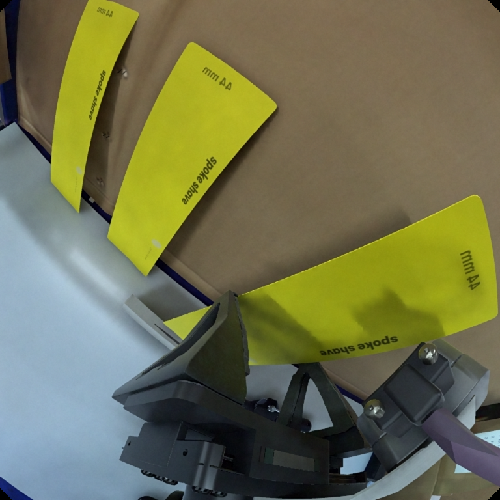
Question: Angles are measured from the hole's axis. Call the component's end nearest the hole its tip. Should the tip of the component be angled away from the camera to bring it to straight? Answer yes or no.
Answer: yes

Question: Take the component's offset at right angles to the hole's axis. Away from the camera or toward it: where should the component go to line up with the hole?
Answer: Toward it

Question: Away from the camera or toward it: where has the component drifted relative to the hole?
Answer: Away from it

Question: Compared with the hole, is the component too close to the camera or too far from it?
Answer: Too far
